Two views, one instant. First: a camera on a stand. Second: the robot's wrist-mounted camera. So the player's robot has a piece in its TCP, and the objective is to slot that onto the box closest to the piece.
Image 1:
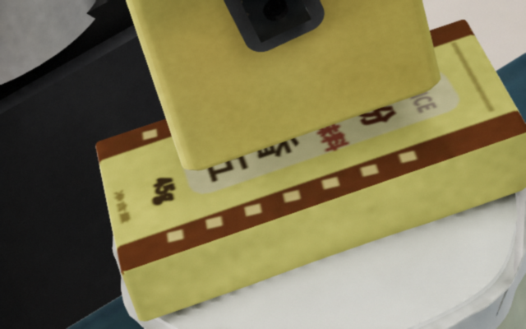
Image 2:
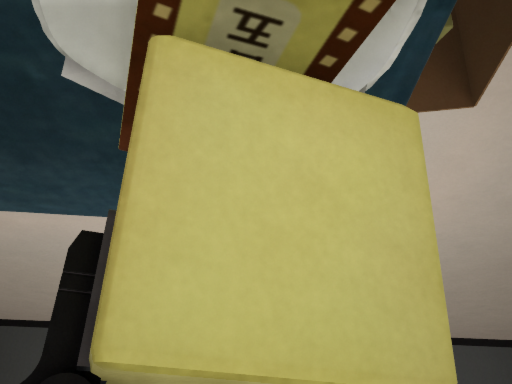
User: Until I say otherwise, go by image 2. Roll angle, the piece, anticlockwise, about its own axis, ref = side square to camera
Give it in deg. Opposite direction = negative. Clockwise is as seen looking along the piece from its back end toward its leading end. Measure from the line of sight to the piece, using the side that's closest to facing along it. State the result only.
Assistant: -16

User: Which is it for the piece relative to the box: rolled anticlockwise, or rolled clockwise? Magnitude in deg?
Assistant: anticlockwise, 1°

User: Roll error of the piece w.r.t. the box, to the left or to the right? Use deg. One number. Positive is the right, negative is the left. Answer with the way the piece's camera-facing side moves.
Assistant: -1

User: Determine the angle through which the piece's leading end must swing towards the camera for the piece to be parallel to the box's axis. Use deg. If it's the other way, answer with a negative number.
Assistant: 0

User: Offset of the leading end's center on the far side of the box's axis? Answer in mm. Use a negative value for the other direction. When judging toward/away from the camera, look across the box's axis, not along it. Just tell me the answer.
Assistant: 5

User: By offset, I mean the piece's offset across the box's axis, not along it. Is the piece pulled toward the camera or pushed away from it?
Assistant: pushed
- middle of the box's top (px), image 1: (301, 137)
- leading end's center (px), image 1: (286, 64)
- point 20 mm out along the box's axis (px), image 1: (285, 84)
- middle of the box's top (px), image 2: (227, 80)
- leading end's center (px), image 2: (251, 143)
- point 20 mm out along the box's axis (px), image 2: (221, 133)
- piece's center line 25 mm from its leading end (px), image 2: (246, 216)
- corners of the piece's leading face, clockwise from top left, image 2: (156, 27), (419, 103), (304, 207), (128, 172)
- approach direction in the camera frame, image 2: [0.05, -0.89, 0.44]
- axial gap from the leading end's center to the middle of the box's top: 19 mm
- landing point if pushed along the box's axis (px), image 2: (254, 93)
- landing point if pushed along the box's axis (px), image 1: (302, 115)
